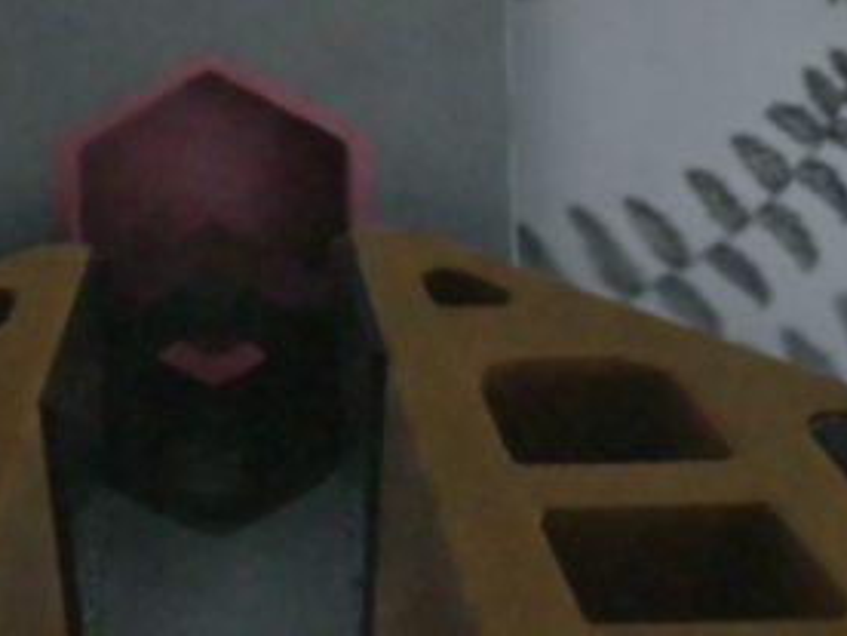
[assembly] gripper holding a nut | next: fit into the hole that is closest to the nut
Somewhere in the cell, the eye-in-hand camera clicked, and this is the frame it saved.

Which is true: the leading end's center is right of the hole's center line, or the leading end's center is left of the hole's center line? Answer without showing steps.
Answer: right
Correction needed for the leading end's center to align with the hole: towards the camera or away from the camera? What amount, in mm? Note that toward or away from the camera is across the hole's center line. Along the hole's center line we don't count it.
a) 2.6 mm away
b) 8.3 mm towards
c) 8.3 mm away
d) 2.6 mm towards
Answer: b
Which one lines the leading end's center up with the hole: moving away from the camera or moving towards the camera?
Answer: towards
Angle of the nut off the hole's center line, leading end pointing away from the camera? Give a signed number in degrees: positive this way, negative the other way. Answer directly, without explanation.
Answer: -7
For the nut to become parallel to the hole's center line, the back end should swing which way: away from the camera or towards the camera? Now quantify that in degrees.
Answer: towards, 7°
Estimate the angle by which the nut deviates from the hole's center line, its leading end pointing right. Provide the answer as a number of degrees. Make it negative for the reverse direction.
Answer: -1
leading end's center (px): (215, 341)
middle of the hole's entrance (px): (212, 227)
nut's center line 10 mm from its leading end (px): (213, 406)
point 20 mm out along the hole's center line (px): (207, 306)
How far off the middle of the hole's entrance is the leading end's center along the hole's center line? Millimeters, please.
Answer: Unclear when looking along the axis: about 0 to 8 mm. A side view would help.
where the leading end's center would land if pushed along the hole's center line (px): (215, 335)
